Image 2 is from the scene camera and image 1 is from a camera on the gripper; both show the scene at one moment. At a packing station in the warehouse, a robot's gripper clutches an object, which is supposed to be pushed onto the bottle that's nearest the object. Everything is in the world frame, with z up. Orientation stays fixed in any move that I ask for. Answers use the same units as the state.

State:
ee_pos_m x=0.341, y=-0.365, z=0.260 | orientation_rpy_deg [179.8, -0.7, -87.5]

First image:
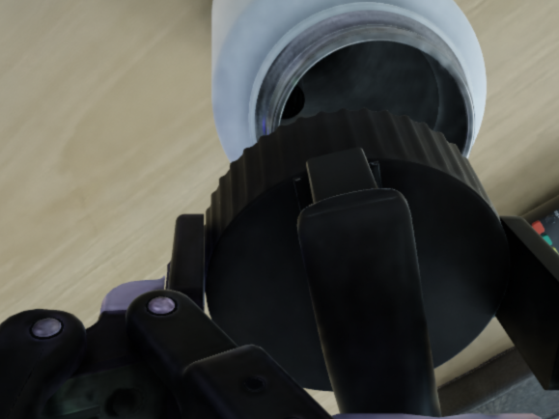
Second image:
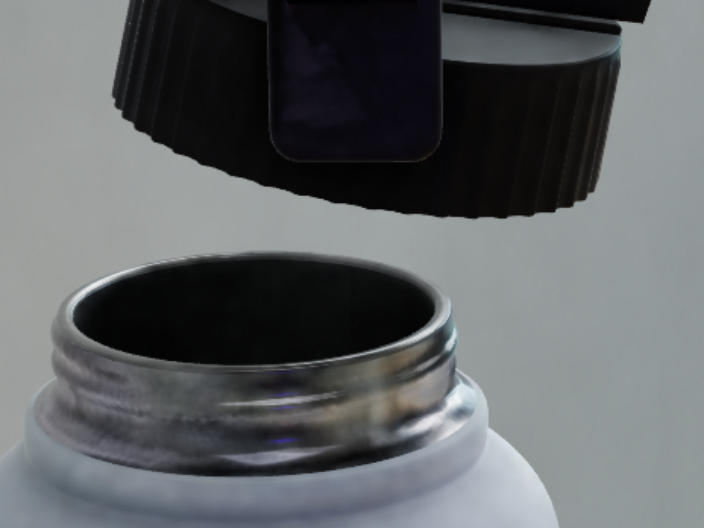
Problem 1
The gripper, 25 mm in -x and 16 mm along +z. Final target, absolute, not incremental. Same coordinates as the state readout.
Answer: x=0.316, y=-0.365, z=0.276
